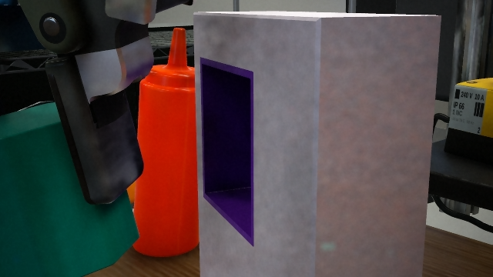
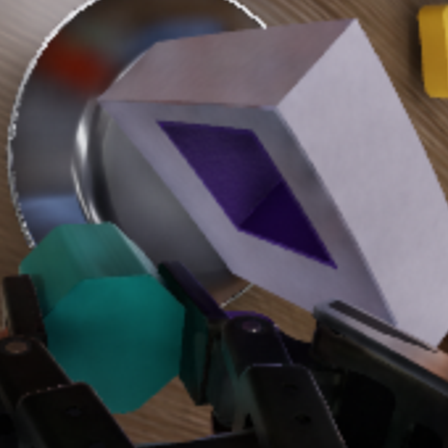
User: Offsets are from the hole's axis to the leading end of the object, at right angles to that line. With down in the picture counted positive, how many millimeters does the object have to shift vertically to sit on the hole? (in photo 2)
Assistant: 4 mm

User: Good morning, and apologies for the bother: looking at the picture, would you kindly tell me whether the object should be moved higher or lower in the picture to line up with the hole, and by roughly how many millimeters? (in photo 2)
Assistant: Lower, by 4 mm

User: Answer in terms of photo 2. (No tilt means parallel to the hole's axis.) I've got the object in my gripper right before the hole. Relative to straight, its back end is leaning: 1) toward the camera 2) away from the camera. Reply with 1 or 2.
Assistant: 2

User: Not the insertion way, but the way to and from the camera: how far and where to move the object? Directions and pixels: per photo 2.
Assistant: 2 mm closer to the camera

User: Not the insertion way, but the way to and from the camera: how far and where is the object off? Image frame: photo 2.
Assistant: 2 mm too far from the camera
